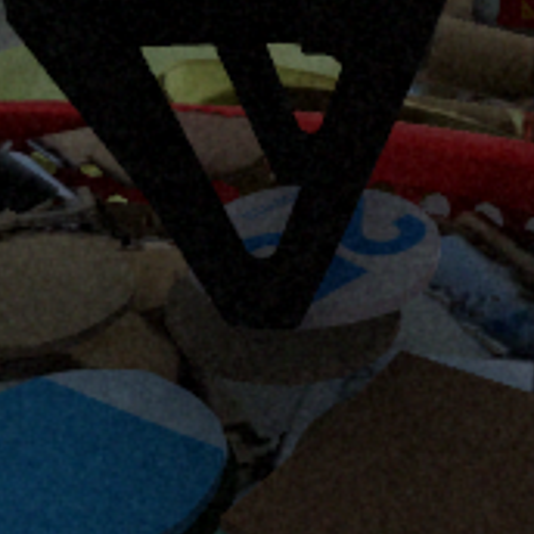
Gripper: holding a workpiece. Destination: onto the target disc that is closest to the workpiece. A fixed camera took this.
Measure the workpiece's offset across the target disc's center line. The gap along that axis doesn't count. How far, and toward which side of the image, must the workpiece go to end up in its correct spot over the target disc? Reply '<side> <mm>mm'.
left 7mm
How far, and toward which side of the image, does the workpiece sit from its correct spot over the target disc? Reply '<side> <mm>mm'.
right 7mm
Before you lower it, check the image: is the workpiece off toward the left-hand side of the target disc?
No
